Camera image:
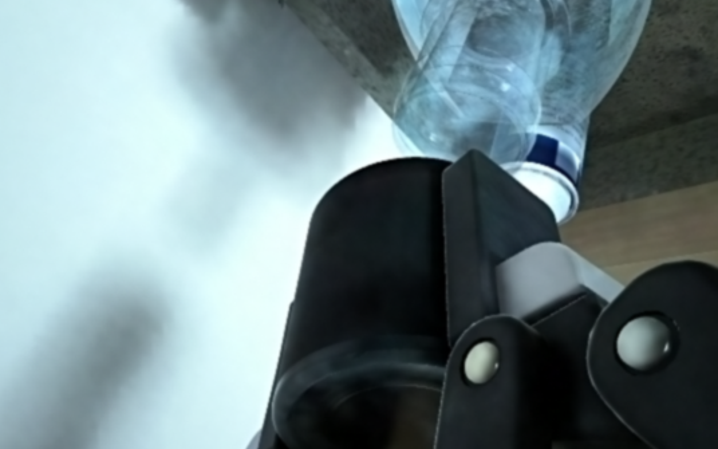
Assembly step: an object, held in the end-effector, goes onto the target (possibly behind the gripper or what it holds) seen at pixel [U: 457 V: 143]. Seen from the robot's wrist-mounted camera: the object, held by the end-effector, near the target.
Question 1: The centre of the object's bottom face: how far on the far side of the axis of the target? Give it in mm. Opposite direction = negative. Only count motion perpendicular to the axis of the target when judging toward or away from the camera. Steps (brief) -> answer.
Leading end at (413, 239), target at (457, 143)
Gap along the axis ≈ 35.4 mm
Pushed straight on, it lands at (454, 120)
Its miss has a component of 20.0 px nearer to the camera
Scale that way ≈ 2.92 px/mm
Offset = 20.0 / 2.92 = 6.8 mm
Final answer: -6.8

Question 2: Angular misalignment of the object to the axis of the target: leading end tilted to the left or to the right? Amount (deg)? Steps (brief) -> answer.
Leading end at (413, 239)
30 mm back along its center line: (406, 364)
If it were straight, that would be at (366, 376)
The difference has a component of 34.0 px to the right
At about 5.87 px/mm, that's 34.0 / 5.87 = 5.8 mm
Its rear end leans asin(5.8 / 30) = 11° that way, so its leading end points to the left
Final answer: 11° left

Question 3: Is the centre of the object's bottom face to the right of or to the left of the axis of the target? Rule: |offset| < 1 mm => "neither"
left

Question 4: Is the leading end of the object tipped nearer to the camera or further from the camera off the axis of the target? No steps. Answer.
further

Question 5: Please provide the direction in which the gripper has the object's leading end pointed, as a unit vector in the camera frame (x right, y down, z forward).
[0.06, -0.67, 0.74]
